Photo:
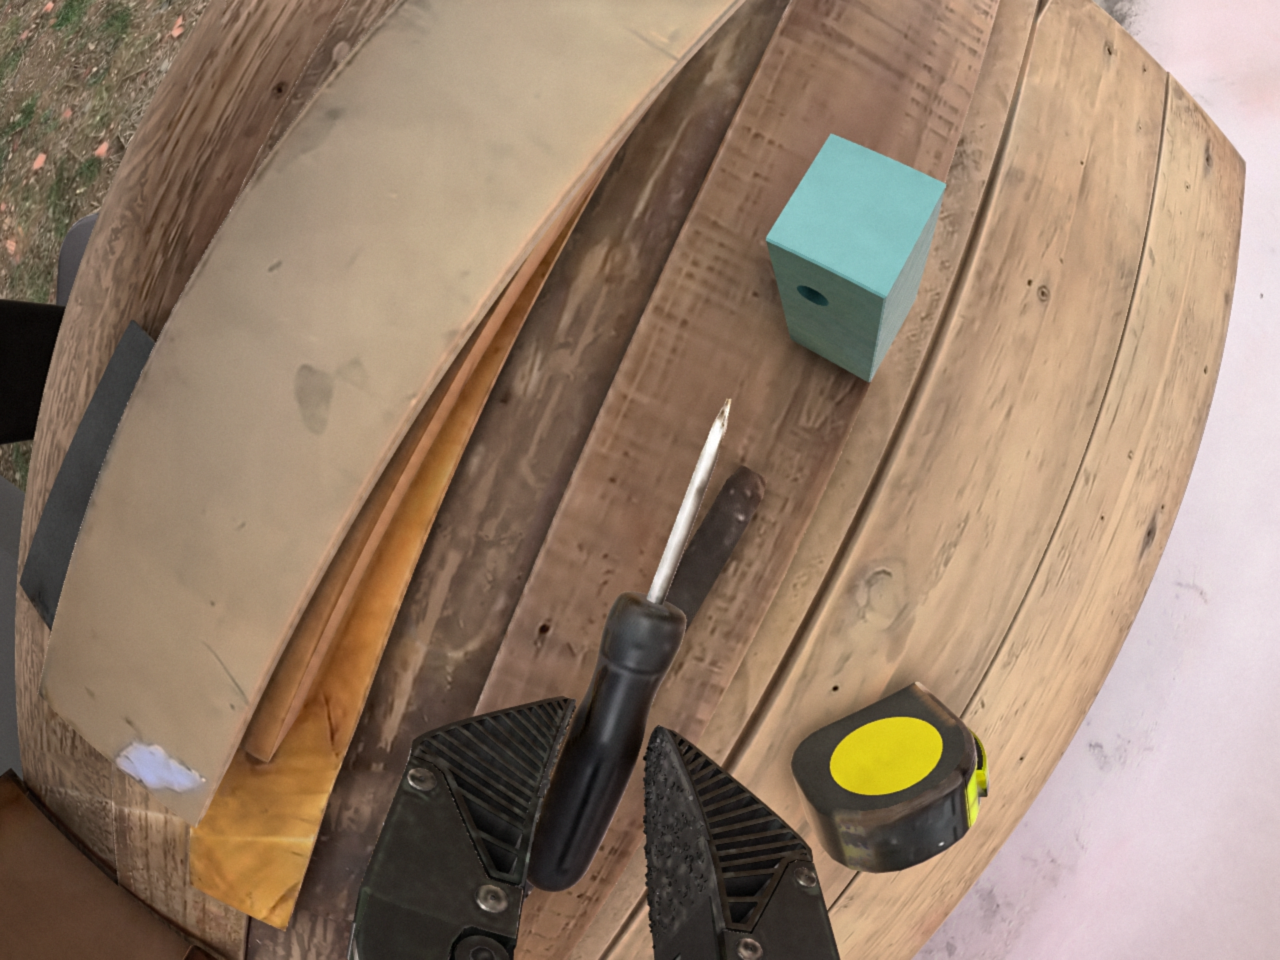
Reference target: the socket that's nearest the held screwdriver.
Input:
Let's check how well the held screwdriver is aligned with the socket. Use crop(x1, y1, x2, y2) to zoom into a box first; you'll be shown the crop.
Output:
crop(550, 200, 930, 580)
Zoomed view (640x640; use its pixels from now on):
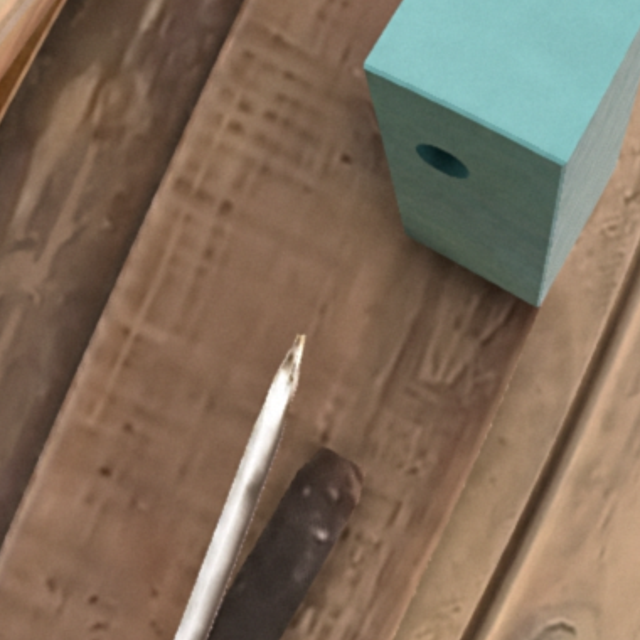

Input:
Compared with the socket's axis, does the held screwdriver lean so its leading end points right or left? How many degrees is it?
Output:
left, 11°

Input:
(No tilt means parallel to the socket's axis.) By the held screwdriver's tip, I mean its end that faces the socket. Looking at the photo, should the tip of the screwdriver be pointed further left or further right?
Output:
It should be pointed further right.

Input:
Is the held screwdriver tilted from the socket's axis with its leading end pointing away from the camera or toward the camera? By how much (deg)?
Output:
away, 3°

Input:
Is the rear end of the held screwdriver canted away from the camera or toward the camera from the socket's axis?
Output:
toward
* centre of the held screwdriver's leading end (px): (302, 334)
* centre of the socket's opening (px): (442, 161)
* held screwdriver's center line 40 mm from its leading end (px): (204, 596)
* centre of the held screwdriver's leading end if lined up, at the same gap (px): (328, 352)
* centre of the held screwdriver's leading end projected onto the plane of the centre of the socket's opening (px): (418, 141)
